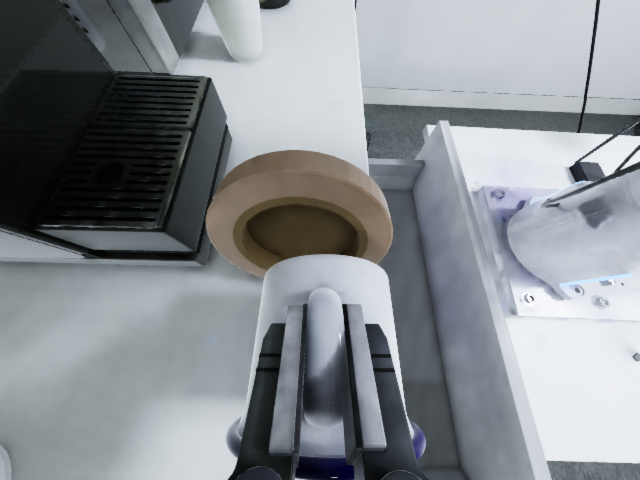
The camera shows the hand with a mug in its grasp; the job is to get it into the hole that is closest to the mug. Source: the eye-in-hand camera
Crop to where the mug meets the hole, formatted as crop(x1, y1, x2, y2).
crop(130, 50, 520, 440)
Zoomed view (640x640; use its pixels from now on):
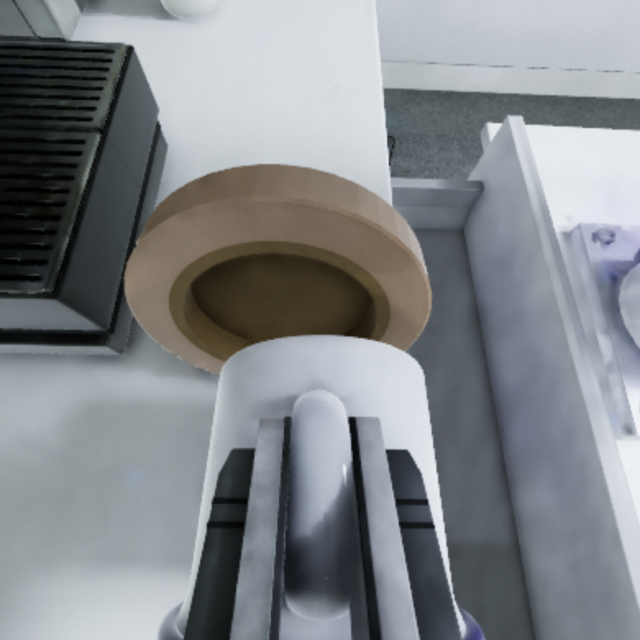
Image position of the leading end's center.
(321, 370)
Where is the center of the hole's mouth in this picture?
(281, 323)
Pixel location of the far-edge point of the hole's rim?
(283, 368)
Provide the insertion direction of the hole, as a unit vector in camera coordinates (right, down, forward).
[0.01, -0.80, 0.61]
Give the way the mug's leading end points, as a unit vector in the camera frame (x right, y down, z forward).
[0.02, -0.88, 0.47]
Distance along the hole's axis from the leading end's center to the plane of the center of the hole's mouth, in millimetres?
19.6 mm
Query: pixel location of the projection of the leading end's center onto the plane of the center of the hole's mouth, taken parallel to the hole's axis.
(321, 331)
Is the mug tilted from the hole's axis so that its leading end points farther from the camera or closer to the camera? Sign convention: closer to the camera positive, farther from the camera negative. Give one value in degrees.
9.3
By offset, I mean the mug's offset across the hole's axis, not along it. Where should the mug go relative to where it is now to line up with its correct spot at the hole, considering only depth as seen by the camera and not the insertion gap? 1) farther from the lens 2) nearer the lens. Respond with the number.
2
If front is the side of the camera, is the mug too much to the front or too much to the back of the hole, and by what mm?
Too much to the back, 4.9 mm.
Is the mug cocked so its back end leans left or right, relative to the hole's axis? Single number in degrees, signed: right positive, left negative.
0.2
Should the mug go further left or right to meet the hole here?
left
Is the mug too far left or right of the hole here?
right
